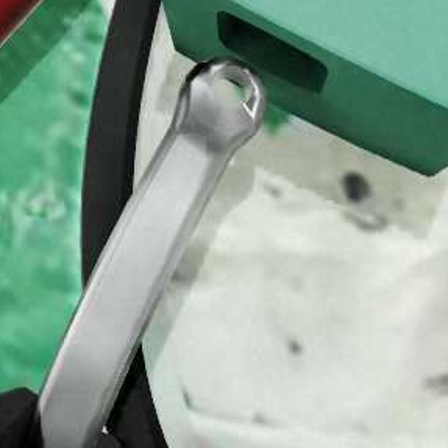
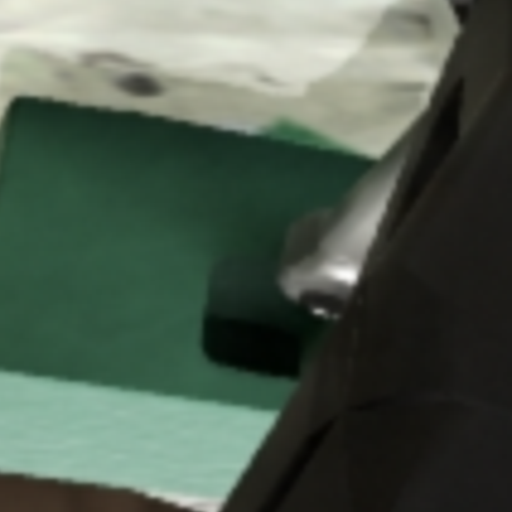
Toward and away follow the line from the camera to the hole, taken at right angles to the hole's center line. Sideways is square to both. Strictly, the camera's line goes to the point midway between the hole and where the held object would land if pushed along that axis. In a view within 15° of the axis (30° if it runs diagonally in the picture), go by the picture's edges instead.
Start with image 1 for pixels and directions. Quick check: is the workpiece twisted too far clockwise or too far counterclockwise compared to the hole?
clockwise
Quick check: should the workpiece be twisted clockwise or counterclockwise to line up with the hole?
counterclockwise
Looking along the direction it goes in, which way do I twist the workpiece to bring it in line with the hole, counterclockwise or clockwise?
Twist it 10° counterclockwise.
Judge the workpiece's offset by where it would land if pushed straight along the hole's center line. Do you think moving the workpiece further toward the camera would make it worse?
No
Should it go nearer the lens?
Yes
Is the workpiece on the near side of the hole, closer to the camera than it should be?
No
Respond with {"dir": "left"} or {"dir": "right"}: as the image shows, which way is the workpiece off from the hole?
{"dir": "left"}
